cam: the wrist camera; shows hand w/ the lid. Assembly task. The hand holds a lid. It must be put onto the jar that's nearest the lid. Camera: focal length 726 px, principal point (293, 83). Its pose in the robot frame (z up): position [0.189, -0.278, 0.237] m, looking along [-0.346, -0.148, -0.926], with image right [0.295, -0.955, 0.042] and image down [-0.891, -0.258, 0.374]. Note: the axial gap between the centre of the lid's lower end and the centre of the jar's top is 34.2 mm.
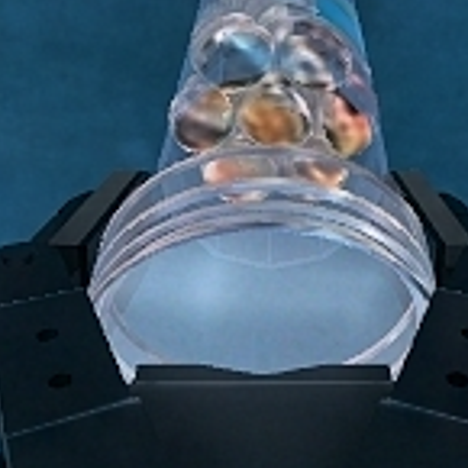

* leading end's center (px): (265, 276)
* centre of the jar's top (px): (273, 173)
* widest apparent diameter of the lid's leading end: 329 px
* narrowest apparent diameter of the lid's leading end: 240 px
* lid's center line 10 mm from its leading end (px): (265, 323)
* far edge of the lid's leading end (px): (268, 383)
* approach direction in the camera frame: [-0.04, -0.37, 0.93]
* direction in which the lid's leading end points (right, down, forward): [-0.04, -0.51, 0.86]
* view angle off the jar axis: 29 degrees
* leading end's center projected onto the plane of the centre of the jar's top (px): (264, 176)
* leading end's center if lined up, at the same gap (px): (277, 272)

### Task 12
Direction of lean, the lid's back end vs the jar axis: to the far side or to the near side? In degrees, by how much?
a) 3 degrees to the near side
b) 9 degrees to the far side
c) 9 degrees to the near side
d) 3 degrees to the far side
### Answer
b

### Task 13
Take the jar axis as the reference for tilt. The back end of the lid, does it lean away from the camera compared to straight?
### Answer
Yes

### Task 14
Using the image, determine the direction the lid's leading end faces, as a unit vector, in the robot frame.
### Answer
[0.14, 0.04, -0.99]

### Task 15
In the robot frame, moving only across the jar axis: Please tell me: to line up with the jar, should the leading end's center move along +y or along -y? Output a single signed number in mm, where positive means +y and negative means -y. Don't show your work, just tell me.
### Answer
-1.8

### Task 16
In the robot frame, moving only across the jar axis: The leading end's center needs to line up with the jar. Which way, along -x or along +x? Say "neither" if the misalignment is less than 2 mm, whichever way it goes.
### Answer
neither

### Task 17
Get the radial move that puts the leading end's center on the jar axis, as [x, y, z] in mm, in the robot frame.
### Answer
[1.3, -1.8, 0.0]

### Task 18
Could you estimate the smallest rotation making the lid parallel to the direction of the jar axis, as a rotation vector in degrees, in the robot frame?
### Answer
[-2, 8, 0]

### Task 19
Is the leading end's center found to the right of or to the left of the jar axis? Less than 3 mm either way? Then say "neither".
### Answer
neither

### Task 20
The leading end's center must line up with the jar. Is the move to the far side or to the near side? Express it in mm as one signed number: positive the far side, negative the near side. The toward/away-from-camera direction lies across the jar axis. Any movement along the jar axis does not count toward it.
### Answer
-0.7
